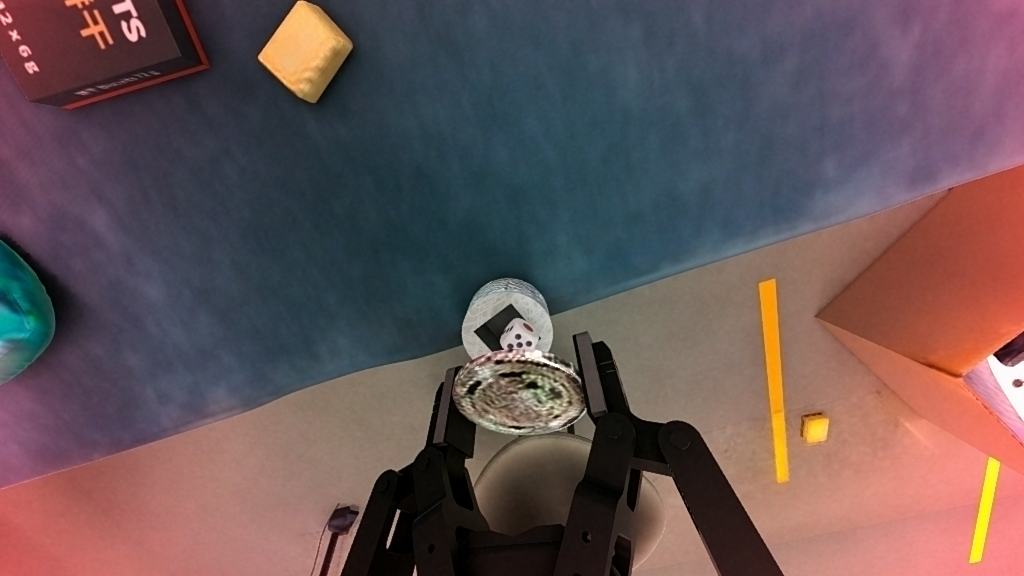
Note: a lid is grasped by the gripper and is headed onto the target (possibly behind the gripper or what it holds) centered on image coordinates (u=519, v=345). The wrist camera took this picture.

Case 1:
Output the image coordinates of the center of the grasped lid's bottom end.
(520, 393)
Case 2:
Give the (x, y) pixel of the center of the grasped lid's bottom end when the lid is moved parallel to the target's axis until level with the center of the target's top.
(519, 345)
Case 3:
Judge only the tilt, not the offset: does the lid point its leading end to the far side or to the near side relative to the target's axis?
near side
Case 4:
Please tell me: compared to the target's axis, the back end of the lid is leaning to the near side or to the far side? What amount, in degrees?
19 deg to the far side
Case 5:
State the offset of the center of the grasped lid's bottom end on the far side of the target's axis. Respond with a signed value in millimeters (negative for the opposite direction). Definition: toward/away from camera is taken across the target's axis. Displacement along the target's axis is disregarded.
0.2
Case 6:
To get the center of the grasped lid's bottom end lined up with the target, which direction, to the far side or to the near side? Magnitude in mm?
0.2 mm to the near side
